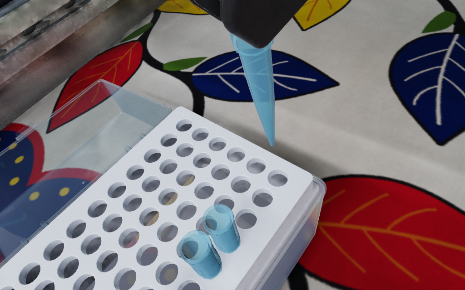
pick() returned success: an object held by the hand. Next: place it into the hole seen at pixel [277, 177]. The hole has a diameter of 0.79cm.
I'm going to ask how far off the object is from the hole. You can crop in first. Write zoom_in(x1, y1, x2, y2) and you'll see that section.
zoom_in(200, 80, 350, 230)
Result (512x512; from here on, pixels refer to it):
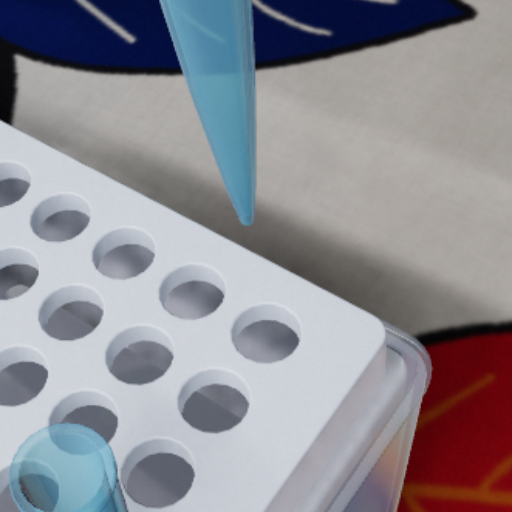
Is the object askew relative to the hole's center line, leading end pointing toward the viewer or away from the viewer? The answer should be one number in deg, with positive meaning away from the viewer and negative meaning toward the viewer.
12
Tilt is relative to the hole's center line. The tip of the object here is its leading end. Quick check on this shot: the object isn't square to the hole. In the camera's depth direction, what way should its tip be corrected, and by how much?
Toward the camera, 12°
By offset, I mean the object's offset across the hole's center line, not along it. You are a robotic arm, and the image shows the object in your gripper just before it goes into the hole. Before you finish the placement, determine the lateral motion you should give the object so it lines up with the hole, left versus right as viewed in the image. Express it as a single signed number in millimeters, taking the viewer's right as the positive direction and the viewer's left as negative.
+1.1 mm
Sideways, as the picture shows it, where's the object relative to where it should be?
Too far left
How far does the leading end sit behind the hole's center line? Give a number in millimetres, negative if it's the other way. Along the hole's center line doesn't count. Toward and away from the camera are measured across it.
3.6
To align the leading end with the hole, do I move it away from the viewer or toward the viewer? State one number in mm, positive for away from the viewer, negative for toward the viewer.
-3.6
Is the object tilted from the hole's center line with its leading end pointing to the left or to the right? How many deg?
right, 2°
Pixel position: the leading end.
(247, 219)
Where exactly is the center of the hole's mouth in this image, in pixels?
(266, 331)
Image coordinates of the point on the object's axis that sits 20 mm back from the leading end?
(229, 124)
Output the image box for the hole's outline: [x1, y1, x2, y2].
[232, 303, 300, 361]
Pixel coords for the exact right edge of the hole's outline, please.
(300, 329)
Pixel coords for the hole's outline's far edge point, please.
(263, 303)
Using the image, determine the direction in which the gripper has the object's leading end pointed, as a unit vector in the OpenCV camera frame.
[0.19, 0.42, 0.89]
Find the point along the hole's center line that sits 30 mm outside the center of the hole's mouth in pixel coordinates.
(254, 165)
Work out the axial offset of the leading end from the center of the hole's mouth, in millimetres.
17.0 mm
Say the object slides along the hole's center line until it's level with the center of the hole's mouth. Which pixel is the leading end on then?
(254, 305)
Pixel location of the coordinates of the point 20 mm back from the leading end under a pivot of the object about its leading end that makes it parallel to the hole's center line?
(236, 85)
